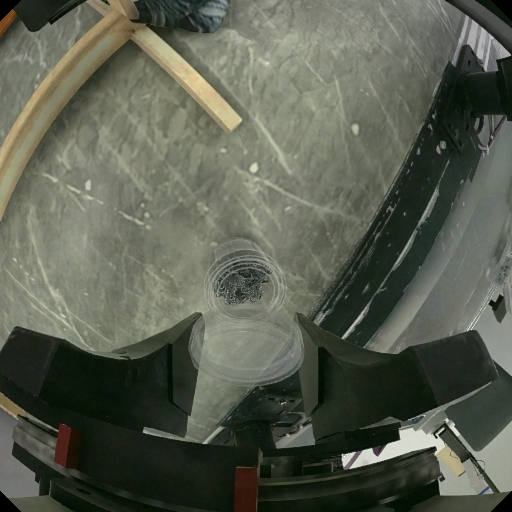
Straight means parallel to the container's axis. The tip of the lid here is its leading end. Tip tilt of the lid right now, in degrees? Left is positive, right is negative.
-14°
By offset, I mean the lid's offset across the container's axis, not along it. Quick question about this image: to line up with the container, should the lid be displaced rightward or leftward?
It should be displaced rightward.
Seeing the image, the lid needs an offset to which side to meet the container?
The right
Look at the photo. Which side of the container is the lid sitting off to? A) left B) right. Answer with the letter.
A
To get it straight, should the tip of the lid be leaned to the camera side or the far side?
Lean it 7° to the far side.
